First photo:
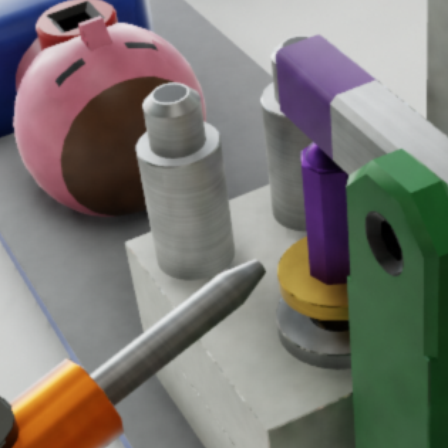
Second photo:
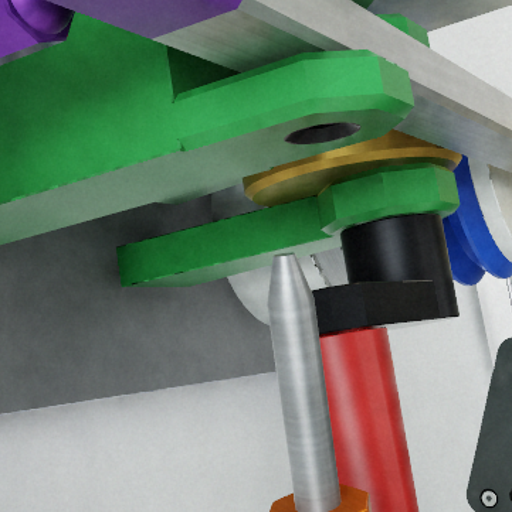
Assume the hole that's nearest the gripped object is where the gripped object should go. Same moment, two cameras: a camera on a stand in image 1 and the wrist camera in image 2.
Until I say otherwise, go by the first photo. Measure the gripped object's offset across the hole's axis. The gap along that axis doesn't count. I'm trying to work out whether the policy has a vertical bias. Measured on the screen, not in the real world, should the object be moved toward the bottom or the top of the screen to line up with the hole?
Bottom
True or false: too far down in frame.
False
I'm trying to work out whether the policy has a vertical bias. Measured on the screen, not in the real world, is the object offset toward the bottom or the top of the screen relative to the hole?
Top
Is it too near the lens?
No
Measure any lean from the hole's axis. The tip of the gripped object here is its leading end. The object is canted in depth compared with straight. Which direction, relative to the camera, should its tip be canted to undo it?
Toward the camera
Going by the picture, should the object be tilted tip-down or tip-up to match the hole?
tip-down
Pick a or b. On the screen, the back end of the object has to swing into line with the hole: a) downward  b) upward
b
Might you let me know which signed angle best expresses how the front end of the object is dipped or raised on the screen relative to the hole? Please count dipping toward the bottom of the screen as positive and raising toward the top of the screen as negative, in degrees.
-15°
